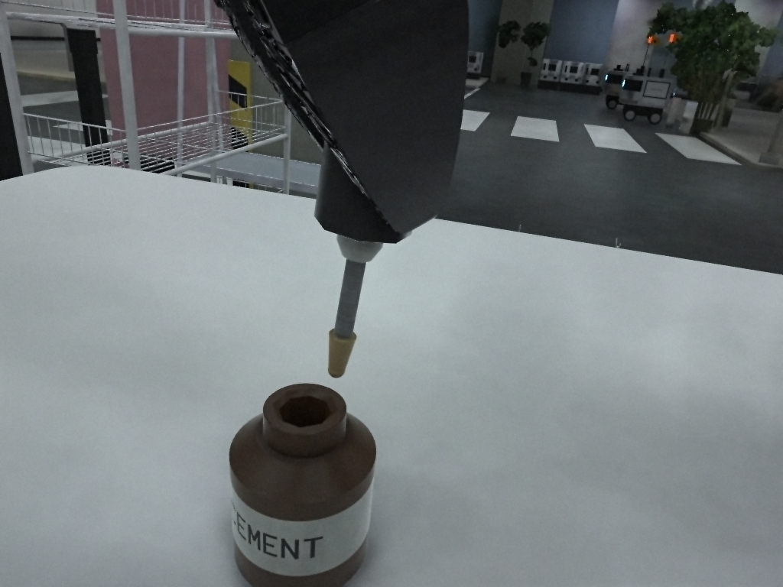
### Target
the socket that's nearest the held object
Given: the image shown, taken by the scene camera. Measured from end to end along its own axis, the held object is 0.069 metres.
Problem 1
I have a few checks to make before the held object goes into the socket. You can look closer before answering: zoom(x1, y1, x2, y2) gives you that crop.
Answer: zoom(200, 260, 400, 460)
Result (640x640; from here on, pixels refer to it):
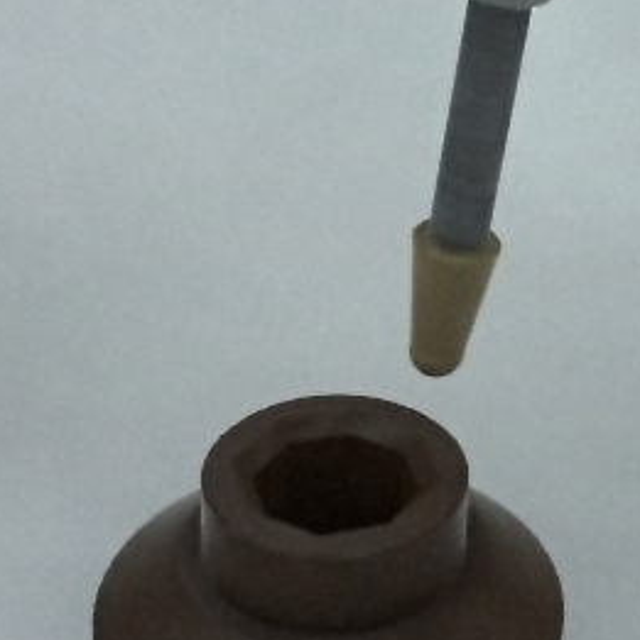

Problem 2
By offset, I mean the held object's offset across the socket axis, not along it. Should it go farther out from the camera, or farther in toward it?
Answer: Farther in toward the camera, 5.9 mm.

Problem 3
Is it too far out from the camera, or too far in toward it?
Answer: Too far out from the camera, 5.9 mm.

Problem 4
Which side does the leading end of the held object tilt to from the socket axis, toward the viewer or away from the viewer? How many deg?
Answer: Toward, 1 degree

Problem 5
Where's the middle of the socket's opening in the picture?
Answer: (337, 468)

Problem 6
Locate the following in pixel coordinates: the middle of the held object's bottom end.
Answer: (432, 372)

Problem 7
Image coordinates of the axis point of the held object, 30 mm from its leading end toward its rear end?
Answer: (491, 54)

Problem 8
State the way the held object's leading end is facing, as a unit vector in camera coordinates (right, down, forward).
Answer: [-0.19, 0.89, 0.40]

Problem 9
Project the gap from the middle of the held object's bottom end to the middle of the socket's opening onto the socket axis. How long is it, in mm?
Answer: 5.8 mm

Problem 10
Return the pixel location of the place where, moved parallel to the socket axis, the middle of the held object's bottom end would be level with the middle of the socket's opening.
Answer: (430, 428)

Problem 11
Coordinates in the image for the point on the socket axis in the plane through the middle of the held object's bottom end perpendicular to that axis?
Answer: (338, 411)
